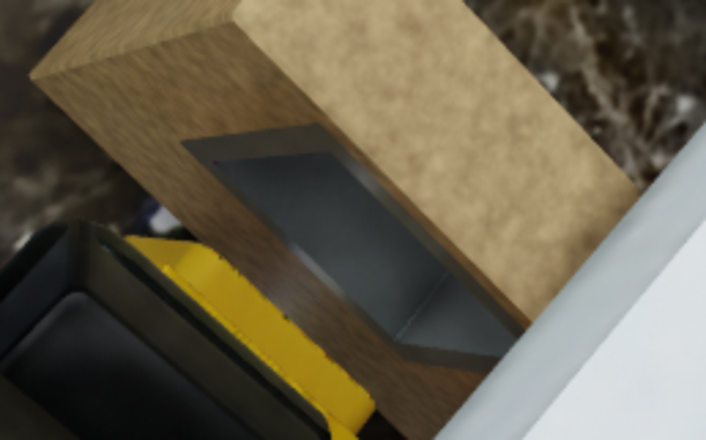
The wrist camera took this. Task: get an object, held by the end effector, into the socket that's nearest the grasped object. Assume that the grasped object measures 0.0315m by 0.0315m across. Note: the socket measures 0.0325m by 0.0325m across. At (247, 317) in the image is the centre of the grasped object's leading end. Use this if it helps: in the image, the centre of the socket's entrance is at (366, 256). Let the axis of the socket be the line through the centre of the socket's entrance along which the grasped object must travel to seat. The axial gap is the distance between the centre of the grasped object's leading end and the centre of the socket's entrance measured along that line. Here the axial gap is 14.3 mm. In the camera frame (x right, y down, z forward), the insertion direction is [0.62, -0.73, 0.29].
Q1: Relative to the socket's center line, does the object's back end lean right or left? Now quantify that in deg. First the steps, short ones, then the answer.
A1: Leading end at (247, 317)
10 mm back along its center line: (189, 390)
If it were straight, that would be at (188, 389)
The difference has a component of 1.2 px right
At about 9.54 px/mm, that's 1.2 / 9.54 = 0.1 mm
Its back end leans asin(0.1 / 10) = 1° that way, so its leading end points left
Answer: 1 degree right
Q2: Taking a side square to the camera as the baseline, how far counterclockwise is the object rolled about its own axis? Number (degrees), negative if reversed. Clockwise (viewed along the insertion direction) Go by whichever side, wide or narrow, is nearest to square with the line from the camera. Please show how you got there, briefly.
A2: Across its leading end, its midline runs from (160, 236) to (331, 395)
Square to the camera, that would run from (150, 240) to (345, 395)
So it's rolled about 21° clockwise
Answer: -21
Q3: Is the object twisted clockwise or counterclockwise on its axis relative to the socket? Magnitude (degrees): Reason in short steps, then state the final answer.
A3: Across its leading end, its midline runs from (160, 236) to (331, 395)
Matched to the socket, that would run from (159, 236) to (333, 395)
So it's rolled about 1° clockwise
Answer: 1 degree clockwise
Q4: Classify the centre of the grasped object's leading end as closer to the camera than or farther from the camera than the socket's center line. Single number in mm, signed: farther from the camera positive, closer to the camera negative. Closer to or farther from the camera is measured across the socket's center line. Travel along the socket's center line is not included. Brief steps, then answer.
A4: Leading end at (247, 317), socket at (366, 256)
Gap along the axis ≈ 14.3 mm
Pushed straight in, it lands at (328, 217)
Its miss has a component of 6.6 px closer to the camera
Scale that way ≈ 2.56 px/mm
Offset = 6.6 / 2.56 = 2.6 mm
Answer: -2.6
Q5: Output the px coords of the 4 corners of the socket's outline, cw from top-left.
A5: (211, 161), (329, 151), (541, 363), (397, 342)
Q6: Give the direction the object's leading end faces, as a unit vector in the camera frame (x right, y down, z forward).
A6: [0.61, -0.74, 0.28]
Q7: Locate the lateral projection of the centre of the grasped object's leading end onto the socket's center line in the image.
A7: (287, 356)
